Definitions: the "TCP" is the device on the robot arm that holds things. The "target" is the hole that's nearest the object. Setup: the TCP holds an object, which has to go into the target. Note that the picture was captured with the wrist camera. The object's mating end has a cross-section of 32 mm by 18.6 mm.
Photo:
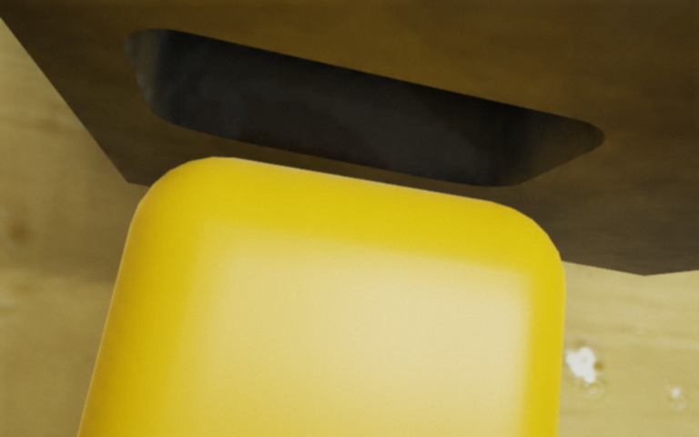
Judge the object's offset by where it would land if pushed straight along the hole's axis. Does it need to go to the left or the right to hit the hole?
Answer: left
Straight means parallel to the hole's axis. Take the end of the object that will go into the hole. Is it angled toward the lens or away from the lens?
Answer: Away from the lens
